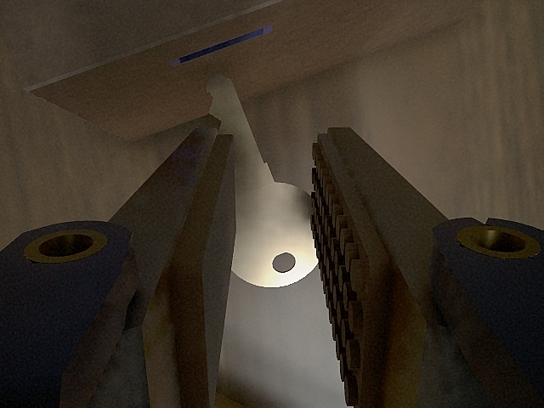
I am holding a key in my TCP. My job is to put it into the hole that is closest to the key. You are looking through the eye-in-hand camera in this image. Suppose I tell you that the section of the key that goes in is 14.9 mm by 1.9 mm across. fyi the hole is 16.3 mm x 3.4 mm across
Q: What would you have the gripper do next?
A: Shift the key 0.3 cm right and 1.0 cm toward the camera. Then slide it straight in.
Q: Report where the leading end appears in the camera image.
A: [212, 71]
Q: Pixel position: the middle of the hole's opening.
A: [221, 46]
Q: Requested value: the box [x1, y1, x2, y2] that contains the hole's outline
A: [178, 28, 263, 63]
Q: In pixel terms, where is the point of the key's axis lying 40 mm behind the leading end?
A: [281, 257]
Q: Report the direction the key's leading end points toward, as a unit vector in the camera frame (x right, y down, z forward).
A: [-0.34, -0.94, -0.02]
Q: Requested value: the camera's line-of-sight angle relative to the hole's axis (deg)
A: 73.1°
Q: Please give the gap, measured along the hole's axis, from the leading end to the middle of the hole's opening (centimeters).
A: 0.1 cm
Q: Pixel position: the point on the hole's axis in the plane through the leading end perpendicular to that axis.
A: [223, 52]
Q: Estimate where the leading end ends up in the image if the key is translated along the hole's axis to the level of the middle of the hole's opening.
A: [210, 65]
